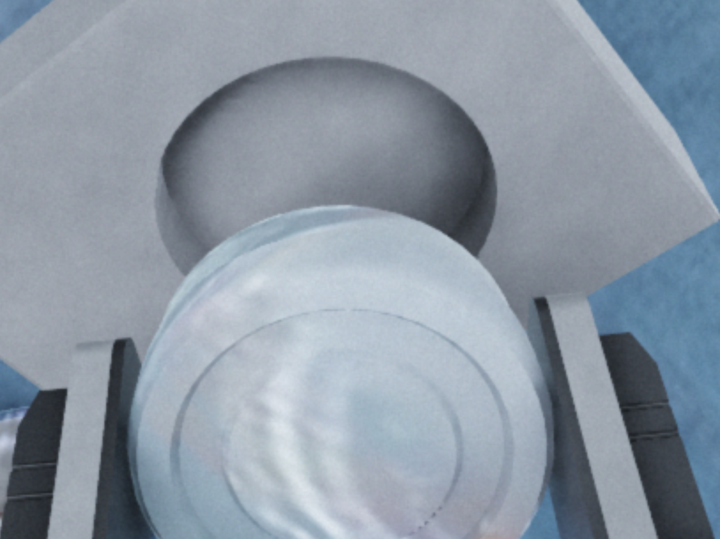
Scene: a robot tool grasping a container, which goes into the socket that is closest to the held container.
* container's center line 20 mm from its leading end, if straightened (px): (344, 482)
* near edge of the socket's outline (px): (318, 57)
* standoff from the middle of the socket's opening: 37 mm
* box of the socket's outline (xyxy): [154, 56, 495, 333]
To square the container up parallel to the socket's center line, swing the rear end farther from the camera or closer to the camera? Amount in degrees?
farther, 14 deg
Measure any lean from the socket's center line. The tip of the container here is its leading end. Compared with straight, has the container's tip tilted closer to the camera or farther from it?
Farther from the camera.
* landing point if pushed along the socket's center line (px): (328, 208)
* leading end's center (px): (337, 367)
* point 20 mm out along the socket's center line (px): (331, 284)
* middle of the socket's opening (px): (326, 206)
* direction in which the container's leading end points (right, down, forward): [-0.03, -0.33, 0.94]
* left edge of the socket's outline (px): (155, 216)
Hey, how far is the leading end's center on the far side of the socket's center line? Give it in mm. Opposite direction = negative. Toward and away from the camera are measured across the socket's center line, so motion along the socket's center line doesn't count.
0
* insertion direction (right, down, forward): [-0.04, -0.55, 0.84]
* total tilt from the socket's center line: 14 deg
